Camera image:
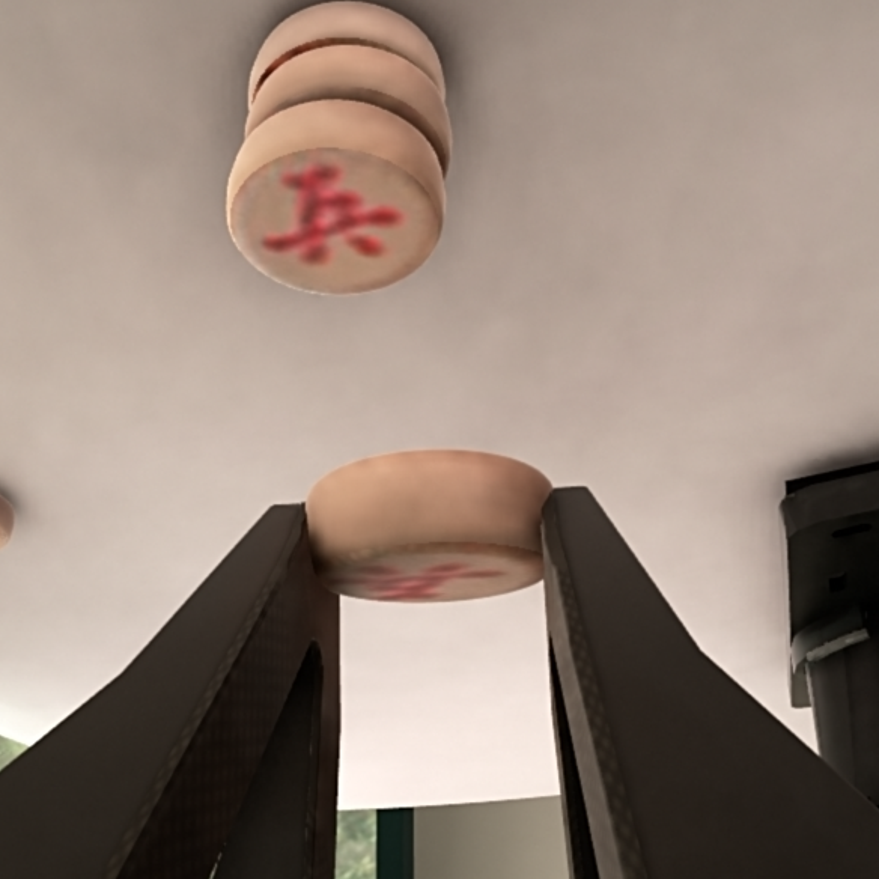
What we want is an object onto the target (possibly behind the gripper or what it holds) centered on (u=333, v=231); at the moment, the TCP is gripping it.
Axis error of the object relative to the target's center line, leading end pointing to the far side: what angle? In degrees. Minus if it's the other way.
-9.6
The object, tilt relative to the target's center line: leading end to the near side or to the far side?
Near side
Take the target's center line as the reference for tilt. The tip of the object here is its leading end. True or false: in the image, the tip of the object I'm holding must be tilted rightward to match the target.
True
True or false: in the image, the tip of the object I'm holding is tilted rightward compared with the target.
False
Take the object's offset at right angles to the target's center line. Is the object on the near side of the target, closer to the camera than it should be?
No
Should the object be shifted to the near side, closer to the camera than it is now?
Yes
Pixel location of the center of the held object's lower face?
(429, 488)
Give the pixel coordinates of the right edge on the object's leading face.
(550, 486)
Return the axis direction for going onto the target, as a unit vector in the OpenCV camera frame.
[-0.01, -0.84, 0.55]
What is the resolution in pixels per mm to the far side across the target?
5.9
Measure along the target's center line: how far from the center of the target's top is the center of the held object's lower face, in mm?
30.6 mm
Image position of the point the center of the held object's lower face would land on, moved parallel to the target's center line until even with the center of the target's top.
(428, 271)
